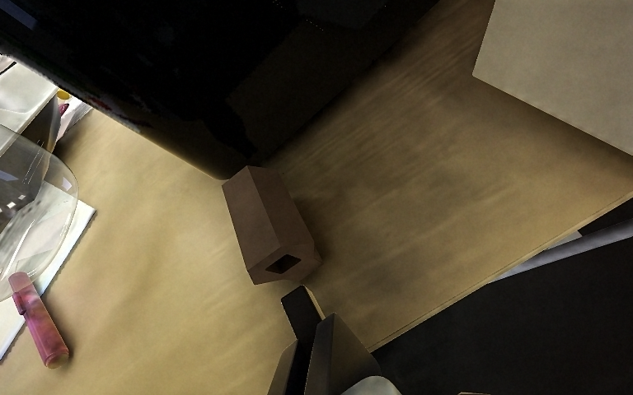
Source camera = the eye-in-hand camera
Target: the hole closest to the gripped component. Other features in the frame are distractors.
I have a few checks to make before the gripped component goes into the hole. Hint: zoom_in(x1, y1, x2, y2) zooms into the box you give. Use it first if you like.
zoom_in(210, 220, 350, 360)
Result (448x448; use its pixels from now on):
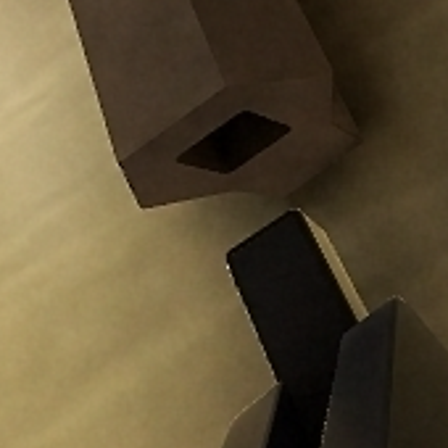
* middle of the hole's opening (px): (235, 144)
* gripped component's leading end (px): (273, 238)
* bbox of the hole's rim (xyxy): [170, 109, 294, 174]
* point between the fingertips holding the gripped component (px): (378, 432)
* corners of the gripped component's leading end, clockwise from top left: (218, 252), (295, 201), (323, 226), (254, 272)
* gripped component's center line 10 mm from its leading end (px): (314, 323)
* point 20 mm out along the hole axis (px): (301, 306)
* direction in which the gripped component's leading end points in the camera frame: [-0.48, -0.64, 0.60]
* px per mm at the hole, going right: 8.5
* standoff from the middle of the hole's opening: 12 mm
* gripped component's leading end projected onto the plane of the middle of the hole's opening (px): (235, 144)
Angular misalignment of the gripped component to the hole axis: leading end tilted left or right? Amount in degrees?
left, 3 deg
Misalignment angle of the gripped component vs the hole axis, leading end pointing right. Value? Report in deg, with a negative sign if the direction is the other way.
-3
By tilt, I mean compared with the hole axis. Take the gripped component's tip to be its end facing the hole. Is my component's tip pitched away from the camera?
Yes.
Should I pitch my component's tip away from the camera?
No.
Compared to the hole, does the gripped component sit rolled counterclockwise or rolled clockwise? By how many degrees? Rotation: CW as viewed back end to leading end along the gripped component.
clockwise, 13 deg
